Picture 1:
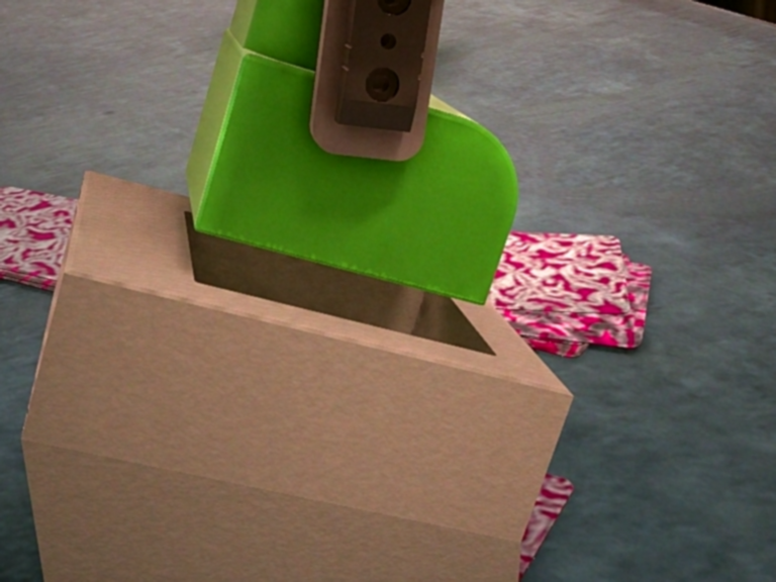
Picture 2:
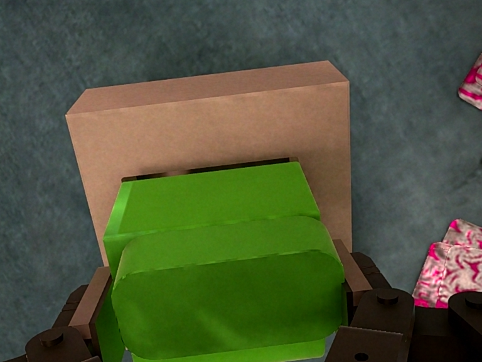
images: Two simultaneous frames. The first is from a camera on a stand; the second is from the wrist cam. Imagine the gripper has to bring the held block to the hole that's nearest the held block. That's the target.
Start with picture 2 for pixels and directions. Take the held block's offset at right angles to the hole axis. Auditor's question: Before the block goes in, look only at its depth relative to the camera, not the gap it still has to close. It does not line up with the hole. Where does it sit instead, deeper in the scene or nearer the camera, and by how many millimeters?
Nearer the camera, 4 mm
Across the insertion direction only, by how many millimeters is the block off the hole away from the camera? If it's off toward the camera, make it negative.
-4 mm
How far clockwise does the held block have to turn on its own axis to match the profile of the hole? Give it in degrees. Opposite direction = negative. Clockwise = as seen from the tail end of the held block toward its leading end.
0
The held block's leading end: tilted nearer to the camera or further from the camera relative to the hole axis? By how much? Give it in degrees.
0°
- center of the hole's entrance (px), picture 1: [329, 278]
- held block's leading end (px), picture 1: [324, 235]
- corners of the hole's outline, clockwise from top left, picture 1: [183, 210], [432, 275], [498, 356], [194, 282]
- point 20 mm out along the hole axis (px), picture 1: [354, 195]
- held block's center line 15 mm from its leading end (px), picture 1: [343, 172]
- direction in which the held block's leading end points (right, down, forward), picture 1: [-0.30, 0.93, 0.22]
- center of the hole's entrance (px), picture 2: [220, 245]
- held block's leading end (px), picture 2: [221, 249]
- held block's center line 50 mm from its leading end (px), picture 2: [225, 346]
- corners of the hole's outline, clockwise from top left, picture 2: [120, 177], [298, 156], [307, 303], [153, 322]
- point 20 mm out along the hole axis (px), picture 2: [222, 275]
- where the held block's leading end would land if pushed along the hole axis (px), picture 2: [220, 236]
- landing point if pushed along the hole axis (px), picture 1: [312, 273]
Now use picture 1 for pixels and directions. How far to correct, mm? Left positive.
-4 mm
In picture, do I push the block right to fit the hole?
Yes
